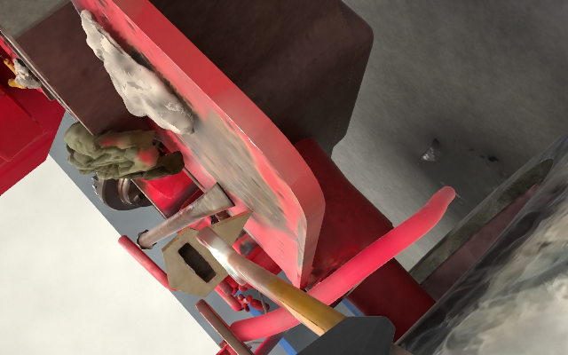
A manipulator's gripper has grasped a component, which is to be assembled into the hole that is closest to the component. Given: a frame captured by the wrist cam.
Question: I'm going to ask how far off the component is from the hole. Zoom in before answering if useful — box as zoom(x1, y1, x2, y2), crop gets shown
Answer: zoom(130, 160, 300, 330)
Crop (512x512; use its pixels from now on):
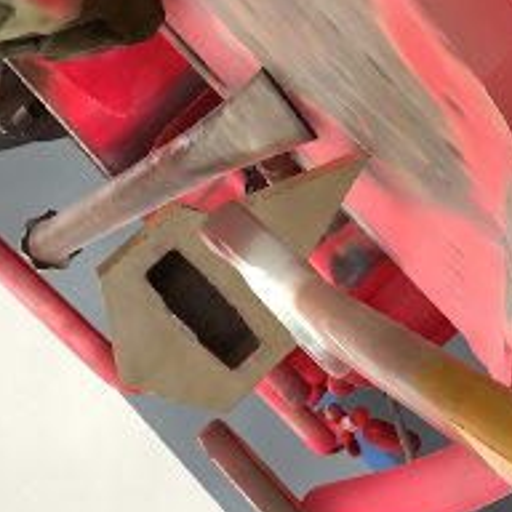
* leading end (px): [266, 277]
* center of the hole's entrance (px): [202, 309]
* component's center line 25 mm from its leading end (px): [298, 297]
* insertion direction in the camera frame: [-0.23, 0.06, 0.97]
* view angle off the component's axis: 14°
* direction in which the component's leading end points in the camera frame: [-0.32, 0.00, 0.95]
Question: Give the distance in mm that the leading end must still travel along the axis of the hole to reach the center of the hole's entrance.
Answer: Can't tell exactly from nearly end-on: about 190 to 242 mm. A side view would settle it.
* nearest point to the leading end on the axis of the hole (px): [299, 424]
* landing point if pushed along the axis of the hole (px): [183, 223]
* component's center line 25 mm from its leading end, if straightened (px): [284, 289]
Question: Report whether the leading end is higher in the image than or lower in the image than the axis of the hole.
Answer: higher
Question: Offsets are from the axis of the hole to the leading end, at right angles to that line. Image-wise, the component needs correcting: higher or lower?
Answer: Lower
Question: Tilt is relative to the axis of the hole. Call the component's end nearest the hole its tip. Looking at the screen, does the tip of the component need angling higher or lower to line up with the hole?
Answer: Lower
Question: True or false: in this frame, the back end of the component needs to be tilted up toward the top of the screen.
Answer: True
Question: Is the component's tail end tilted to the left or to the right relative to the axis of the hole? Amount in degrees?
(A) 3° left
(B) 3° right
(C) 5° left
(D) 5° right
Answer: D
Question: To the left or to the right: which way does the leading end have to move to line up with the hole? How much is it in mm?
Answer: 6 mm right
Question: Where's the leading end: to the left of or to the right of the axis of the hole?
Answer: left
